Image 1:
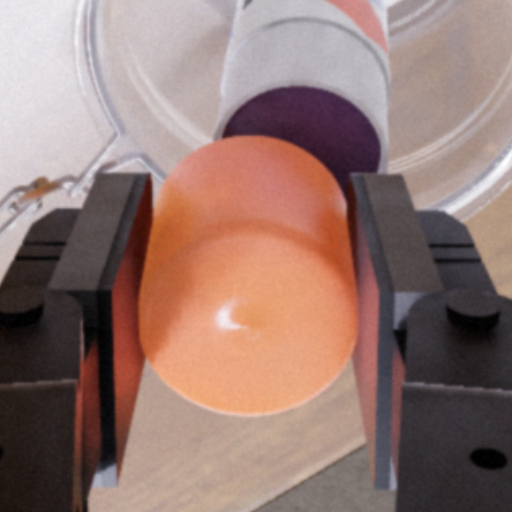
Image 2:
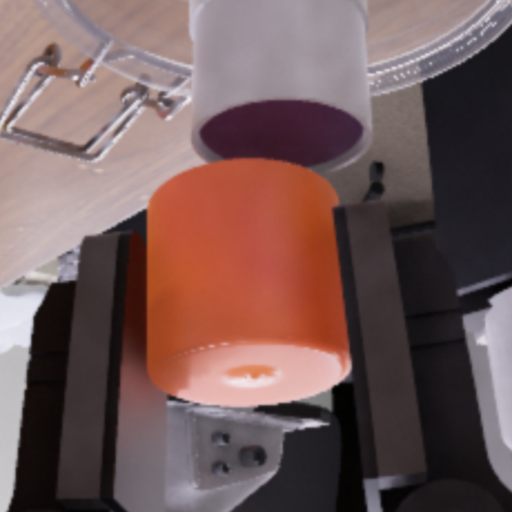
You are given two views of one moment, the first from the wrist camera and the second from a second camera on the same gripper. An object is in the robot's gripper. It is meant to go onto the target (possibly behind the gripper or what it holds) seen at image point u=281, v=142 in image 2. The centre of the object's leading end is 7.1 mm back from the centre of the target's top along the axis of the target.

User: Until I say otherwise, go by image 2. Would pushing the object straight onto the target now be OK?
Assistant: Not yet. Swing the object's back end 3° to the left and 8° further from the camera, pivoting on its leading end. Shift the object 5.5 mm to the right and 7.5 mm nearer to the camera. Then slide it straight on.
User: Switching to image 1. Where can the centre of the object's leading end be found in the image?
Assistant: x=250, y=224
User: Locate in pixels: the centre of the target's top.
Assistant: x=299, y=157
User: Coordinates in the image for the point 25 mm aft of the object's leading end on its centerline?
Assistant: x=247, y=327
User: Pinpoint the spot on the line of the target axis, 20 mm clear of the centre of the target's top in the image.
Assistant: x=292, y=243
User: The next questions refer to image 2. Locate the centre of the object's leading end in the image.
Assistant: x=242, y=211
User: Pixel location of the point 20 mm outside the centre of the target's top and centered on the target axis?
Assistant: x=284, y=281
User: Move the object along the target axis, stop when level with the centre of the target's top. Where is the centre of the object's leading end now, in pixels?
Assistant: x=243, y=166
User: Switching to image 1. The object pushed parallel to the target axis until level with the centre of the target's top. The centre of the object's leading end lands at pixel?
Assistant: x=254, y=195
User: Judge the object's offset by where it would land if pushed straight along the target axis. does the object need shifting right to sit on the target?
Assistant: yes
